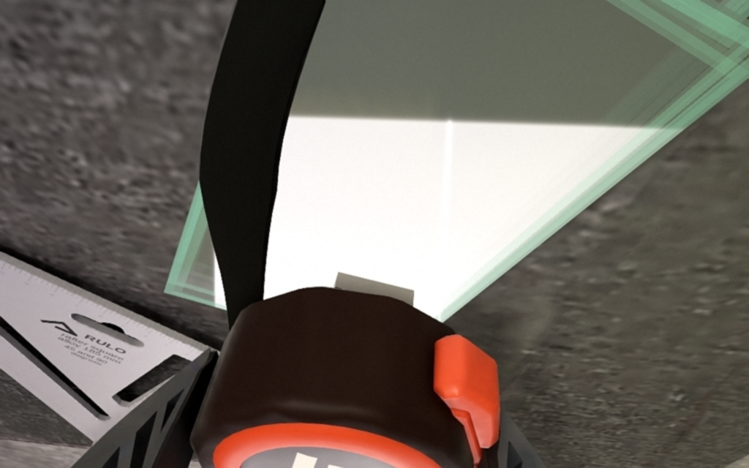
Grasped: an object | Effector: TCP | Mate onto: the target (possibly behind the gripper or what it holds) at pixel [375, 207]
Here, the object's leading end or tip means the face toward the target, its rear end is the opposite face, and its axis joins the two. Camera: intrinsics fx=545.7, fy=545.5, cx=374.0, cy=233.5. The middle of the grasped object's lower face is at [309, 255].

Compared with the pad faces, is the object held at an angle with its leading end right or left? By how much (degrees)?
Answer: 1° right

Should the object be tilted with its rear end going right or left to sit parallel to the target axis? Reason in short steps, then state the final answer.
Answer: Leading end at [309, 255]
30 mm back along its center line: [278, 374]
If it were straight, that would be at [282, 383]
The difference has a component of 4.6 px left
At about 5.43 px/mm, that's 4.6 / 5.43 = 0.8 mm
Its rear end leans asin(0.8 / 30) = 2° that way, so its leading end points right
So: Right

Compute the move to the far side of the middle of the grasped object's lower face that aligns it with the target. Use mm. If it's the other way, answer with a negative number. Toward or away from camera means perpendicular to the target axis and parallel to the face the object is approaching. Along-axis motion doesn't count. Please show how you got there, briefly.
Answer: Leading end at [309, 255], target at [375, 207]
Gap along the axis ≈ 22.7 mm
Pushed straight on, it lands at [324, 181]
Its miss has a component of 17.4 px to the near side
Scale that way ≈ 2.65 px/mm
Offset = 17.4 / 2.65 = 6.6 mm
So: +6.6

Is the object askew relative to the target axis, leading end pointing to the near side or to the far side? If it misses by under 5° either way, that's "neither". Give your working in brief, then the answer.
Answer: If it were straight, the object would be seen about 55° from end-on
It's seen about 48° from end-on
Its rear end leans 55 - 48 = 7° to the near side, so its leading end points to the far side
So: Far side

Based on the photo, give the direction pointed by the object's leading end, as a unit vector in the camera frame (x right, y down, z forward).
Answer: [0.10, -0.70, 0.71]

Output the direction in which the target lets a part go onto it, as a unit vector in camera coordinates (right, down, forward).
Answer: [0.09, -0.78, 0.62]

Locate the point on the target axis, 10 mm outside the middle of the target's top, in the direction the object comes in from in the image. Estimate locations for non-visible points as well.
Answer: [371, 238]
